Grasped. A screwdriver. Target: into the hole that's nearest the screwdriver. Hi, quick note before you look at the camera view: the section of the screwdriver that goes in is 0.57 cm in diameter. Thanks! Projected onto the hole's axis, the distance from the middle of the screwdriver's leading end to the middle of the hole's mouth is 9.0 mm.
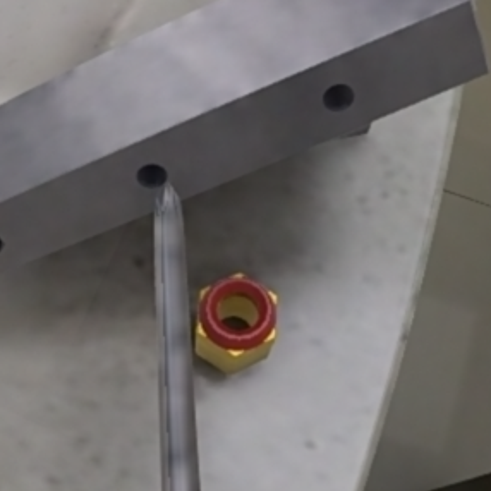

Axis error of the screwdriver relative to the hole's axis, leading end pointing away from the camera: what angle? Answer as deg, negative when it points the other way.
0
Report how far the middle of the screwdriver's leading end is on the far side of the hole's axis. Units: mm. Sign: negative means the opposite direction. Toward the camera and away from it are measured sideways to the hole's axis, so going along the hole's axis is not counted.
-5.0
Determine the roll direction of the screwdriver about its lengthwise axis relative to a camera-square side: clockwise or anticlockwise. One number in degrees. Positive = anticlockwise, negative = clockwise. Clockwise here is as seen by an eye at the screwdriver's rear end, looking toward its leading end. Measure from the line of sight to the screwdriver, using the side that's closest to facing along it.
+26
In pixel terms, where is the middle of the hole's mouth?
(151, 176)
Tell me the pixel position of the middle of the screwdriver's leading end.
(167, 184)
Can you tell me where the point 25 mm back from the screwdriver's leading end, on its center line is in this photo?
(170, 272)
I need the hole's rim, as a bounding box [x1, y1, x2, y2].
[136, 163, 167, 188]
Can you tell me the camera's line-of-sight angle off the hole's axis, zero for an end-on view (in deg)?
39
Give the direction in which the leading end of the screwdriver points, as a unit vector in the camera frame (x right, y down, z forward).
[-0.05, -0.63, 0.78]
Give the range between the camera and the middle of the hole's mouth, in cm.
16.1 cm
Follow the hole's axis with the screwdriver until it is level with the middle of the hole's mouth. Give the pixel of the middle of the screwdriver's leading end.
(165, 158)
